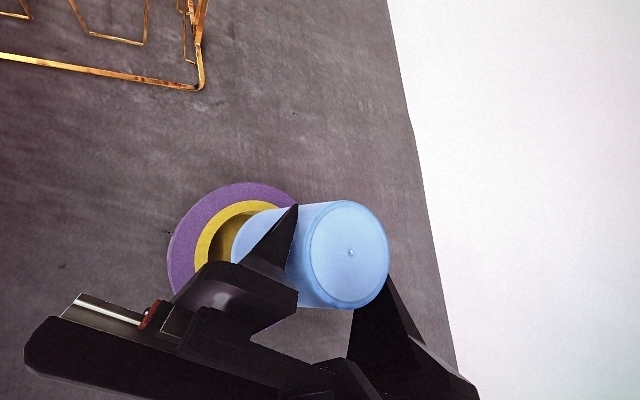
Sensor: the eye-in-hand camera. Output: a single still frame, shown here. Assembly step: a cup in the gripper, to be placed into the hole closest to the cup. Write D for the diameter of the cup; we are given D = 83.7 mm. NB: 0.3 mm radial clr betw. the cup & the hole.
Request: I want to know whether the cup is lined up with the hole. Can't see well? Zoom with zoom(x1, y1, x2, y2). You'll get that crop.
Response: zoom(150, 100, 410, 360)
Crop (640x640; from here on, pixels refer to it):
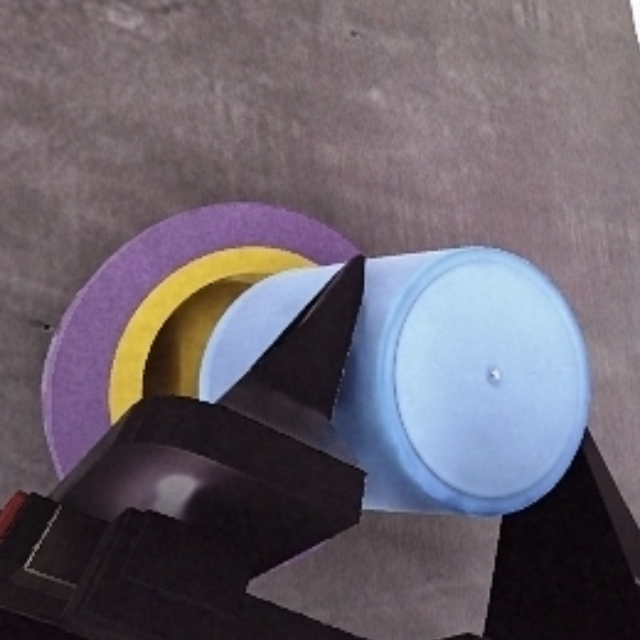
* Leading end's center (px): (317, 380)
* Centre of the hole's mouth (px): (260, 379)
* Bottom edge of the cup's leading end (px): (304, 503)
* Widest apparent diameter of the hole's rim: 228 px
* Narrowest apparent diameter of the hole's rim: 209 px
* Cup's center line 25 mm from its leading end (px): (344, 379)
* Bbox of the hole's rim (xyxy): [142, 272, 356, 495]
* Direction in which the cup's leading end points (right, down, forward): [-0.50, 0.20, 0.84]

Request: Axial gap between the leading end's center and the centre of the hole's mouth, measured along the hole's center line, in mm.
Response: Can't tell exactly from this far: probably 18 to 44 mm. A closer look would settle it.
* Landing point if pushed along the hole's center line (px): (292, 378)

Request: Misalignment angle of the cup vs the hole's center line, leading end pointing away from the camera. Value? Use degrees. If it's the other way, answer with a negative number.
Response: +3

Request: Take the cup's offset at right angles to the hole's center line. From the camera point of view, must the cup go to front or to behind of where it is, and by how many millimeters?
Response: To front, 13 mm
